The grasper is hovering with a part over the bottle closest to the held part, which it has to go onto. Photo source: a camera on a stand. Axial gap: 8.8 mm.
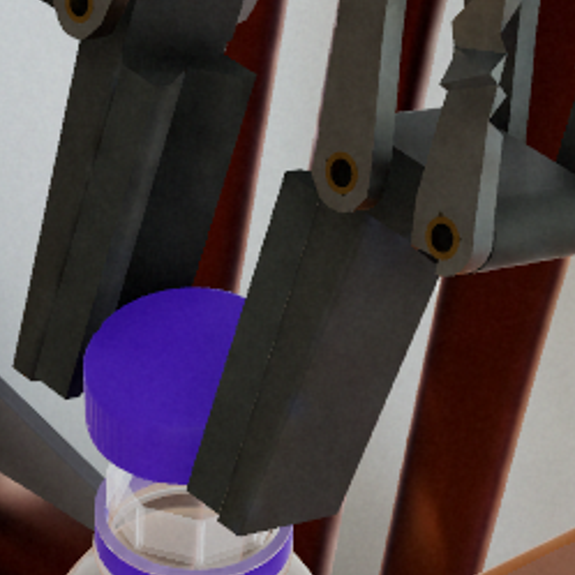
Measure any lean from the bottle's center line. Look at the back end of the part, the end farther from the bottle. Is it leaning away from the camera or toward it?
Toward it
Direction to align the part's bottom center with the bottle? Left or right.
right
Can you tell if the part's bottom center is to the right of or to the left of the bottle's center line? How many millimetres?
left, 0.9 mm
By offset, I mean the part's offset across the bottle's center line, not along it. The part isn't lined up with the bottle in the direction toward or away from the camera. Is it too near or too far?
Too far
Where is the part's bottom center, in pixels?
(191, 410)
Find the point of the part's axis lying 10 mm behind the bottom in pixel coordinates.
(187, 363)
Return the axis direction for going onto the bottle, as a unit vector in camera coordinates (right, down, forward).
[0.04, 0.72, 0.69]
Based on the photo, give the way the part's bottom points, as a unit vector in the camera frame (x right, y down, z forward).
[0.13, 0.68, 0.72]
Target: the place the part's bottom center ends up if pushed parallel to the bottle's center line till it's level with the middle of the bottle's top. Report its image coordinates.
(190, 453)
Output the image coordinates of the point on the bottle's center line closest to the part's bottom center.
(196, 424)
